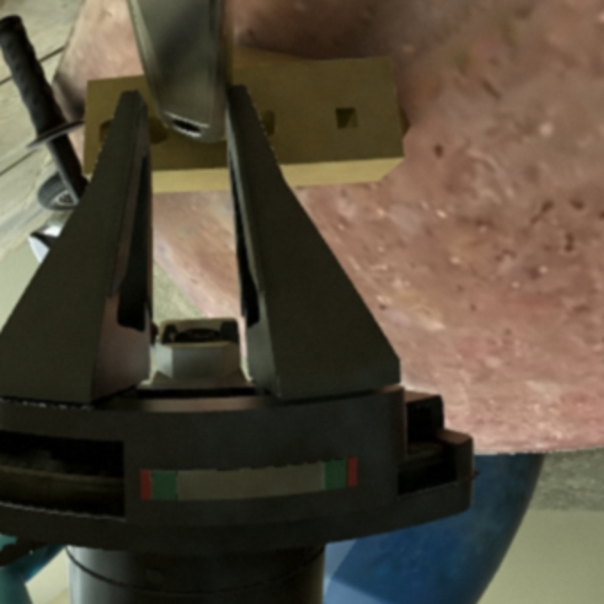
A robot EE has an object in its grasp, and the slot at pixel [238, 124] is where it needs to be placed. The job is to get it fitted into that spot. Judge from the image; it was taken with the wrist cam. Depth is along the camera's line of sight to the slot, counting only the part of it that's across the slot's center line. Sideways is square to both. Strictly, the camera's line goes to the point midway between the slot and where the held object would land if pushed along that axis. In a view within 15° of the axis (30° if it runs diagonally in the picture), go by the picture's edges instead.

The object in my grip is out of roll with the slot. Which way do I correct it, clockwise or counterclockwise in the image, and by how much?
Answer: Counterclockwise, by 21°.
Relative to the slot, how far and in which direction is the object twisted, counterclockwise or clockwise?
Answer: It's twisted 21° clockwise.
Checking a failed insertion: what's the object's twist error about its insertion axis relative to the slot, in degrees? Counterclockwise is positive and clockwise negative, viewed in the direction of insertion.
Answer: -21°
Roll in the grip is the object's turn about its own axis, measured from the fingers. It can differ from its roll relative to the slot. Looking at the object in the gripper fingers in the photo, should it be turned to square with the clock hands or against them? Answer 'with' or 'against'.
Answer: against
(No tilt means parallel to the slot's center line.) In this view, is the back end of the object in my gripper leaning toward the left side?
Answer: No
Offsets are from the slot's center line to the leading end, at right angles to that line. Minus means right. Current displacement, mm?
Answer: 15 mm
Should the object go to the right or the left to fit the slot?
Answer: It should go to the right.
